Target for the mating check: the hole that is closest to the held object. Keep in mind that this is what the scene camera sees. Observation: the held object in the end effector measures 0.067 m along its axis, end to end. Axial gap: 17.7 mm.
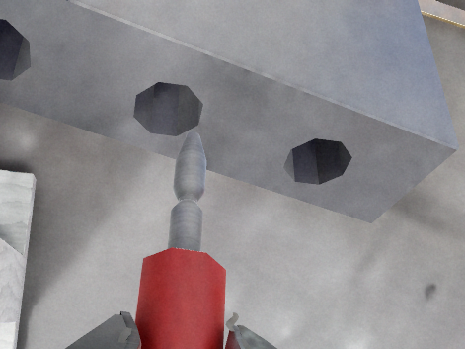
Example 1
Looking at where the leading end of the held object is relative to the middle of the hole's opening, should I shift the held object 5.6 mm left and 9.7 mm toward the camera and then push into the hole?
Not yet. That move goes the wrong way. Shift the held object 5.6 mm left and 9.7 mm away from the camera. Then slide it straight in.
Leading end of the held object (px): (193, 135)
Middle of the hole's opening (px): (167, 110)
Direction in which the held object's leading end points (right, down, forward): [0.10, -0.85, 0.52]
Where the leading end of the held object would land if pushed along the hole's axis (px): (195, 76)
